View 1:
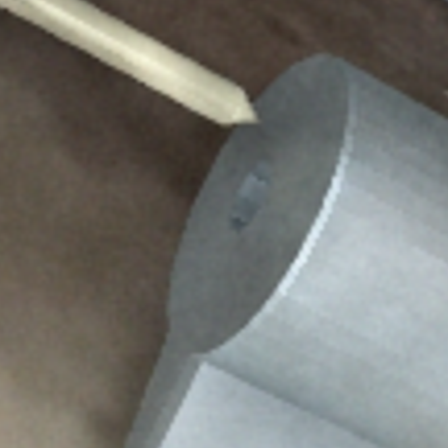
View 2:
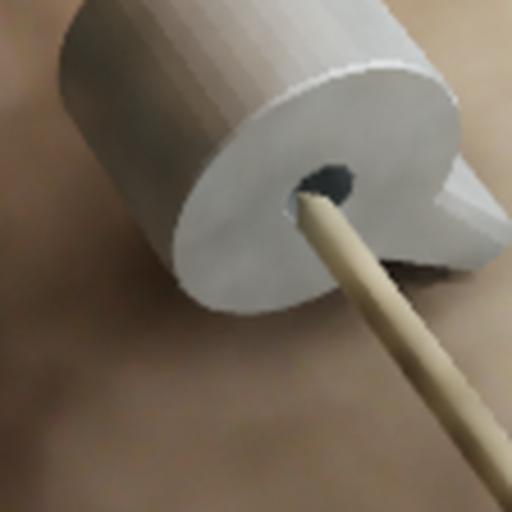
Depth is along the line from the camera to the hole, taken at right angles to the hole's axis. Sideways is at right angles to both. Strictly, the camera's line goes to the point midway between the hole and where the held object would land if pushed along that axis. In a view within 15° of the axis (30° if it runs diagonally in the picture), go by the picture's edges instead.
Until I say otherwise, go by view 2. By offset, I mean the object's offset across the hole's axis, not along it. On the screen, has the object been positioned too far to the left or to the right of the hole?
It has been positioned too far to the left.

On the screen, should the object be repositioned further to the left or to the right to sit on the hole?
It should be repositioned further to the right.

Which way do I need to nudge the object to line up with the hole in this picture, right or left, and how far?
Right, 1.6 mm

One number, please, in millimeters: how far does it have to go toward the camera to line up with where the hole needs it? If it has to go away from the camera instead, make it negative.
-6.5 mm
